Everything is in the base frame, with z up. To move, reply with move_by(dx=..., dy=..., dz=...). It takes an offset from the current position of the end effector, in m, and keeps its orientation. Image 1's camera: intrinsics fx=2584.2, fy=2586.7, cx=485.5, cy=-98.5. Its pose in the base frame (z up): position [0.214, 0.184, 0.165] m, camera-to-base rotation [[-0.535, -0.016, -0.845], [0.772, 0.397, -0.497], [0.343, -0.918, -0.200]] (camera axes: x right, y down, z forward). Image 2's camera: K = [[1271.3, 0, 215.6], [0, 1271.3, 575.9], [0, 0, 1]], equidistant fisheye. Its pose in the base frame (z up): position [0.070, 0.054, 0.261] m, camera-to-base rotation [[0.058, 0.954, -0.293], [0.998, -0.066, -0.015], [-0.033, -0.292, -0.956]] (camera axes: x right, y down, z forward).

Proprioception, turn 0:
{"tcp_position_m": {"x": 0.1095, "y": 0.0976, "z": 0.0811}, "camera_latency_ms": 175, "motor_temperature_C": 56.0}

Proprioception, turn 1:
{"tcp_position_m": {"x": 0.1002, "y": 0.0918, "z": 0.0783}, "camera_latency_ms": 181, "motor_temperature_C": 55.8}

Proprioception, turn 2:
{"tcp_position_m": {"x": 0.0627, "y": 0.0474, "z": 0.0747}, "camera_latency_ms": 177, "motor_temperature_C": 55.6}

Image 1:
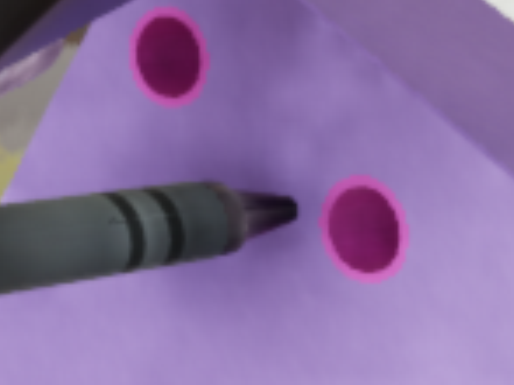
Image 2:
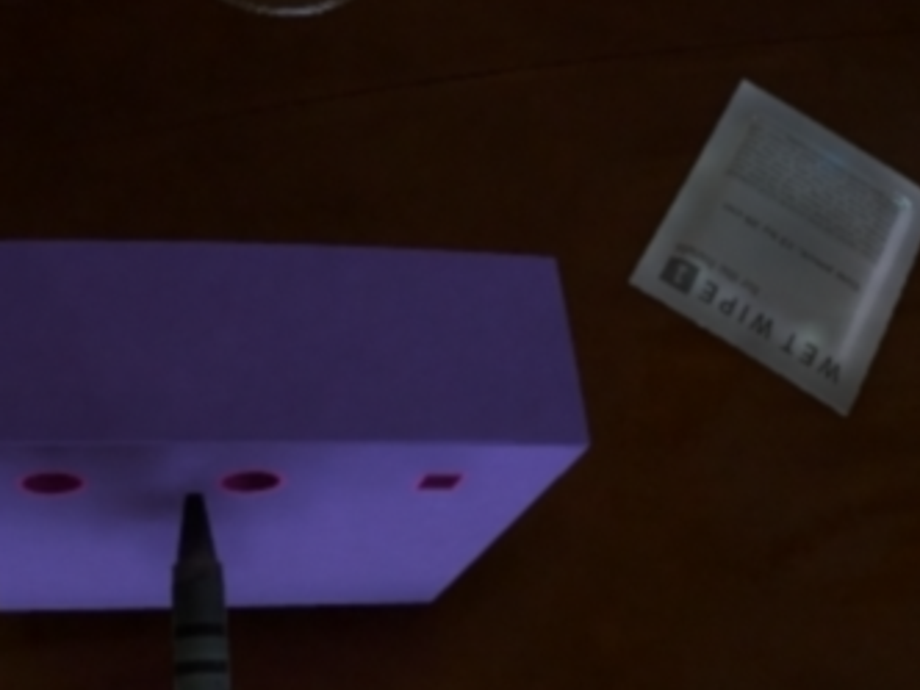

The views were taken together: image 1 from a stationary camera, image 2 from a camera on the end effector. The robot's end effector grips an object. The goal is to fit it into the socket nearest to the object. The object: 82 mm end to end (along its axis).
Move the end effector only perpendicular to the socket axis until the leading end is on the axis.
move_by(dx=0.0000, dy=0.0089, dz=0.0020)
